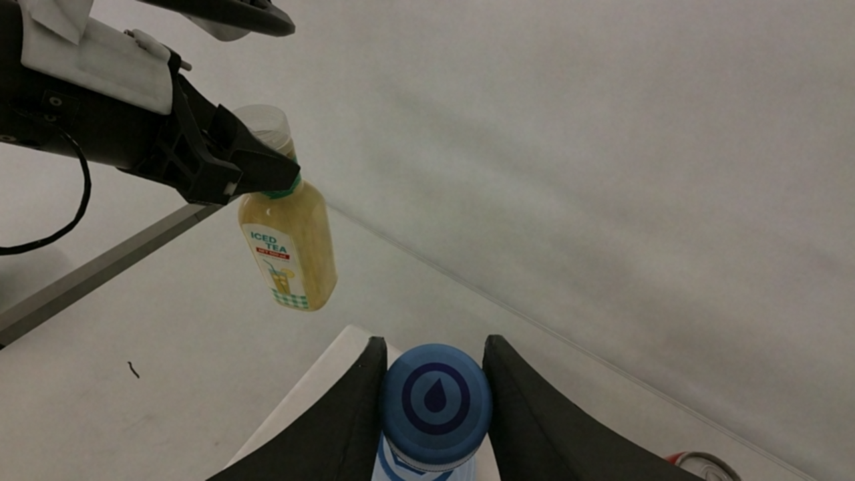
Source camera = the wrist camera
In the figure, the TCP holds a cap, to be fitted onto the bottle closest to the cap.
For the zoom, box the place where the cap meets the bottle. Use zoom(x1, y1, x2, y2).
zoom(320, 271, 530, 481)
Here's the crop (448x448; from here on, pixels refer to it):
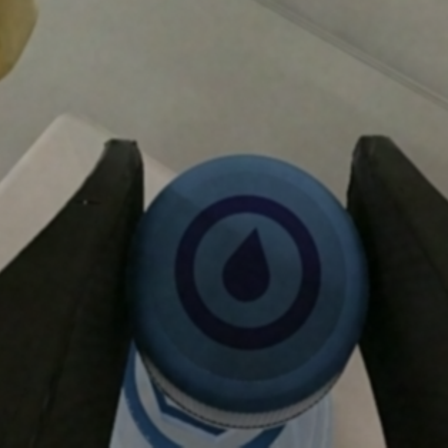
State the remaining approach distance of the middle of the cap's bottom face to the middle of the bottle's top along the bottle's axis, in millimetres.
Unclear when looking along the axis: probably 27 to 42 mm. A look from the side would settle it.
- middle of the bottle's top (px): (214, 347)
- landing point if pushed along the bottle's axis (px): (230, 348)
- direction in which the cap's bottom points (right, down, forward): [-0.02, 0.63, 0.77]
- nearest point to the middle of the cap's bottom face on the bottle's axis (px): (222, 294)
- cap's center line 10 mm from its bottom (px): (246, 275)
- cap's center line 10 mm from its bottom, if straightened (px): (249, 274)
